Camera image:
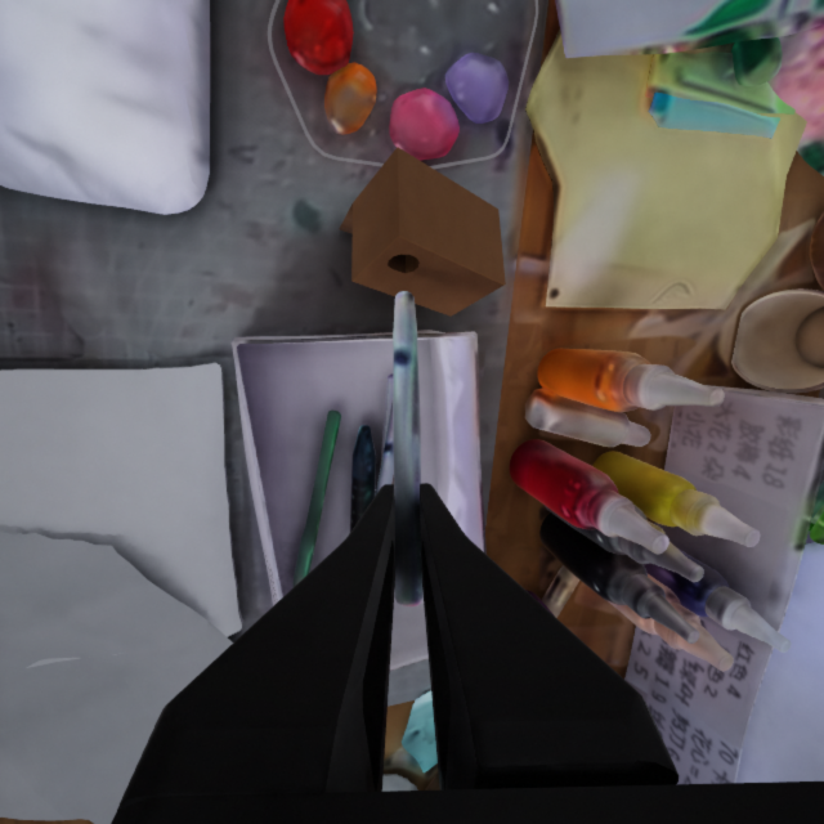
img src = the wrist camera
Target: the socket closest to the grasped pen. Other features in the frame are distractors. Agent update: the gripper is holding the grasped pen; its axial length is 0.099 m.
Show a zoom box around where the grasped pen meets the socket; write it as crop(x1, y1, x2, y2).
crop(320, 200, 510, 390)
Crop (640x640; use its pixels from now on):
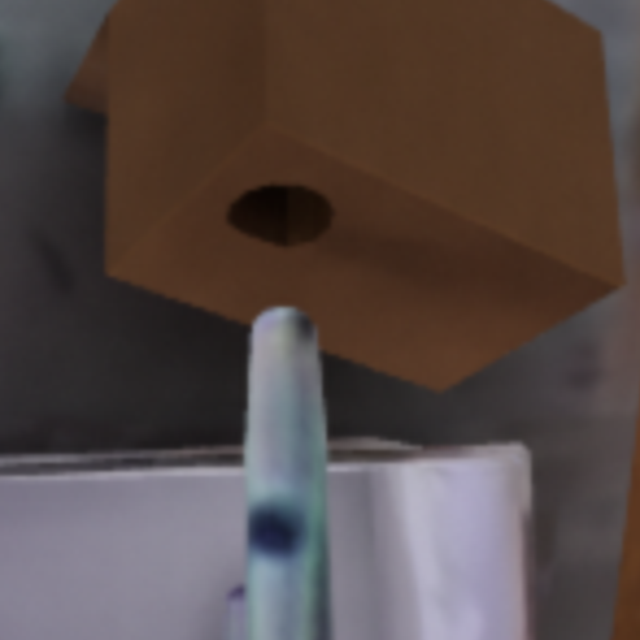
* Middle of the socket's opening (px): (280, 217)
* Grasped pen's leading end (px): (283, 317)
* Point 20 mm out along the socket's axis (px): (284, 389)
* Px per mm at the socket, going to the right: 9.5
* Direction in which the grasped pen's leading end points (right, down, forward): [-0.02, -0.95, 0.31]
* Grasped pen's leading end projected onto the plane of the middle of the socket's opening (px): (281, 215)
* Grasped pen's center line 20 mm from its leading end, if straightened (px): (288, 497)
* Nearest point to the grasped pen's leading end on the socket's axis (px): (282, 318)
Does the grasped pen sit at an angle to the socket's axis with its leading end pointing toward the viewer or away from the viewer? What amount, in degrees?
4 degrees away
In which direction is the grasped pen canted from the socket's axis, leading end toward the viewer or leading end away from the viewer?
Away
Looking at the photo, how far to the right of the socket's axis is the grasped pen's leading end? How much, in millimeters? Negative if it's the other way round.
0
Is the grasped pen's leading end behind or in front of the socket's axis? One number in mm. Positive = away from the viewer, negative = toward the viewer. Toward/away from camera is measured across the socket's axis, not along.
0
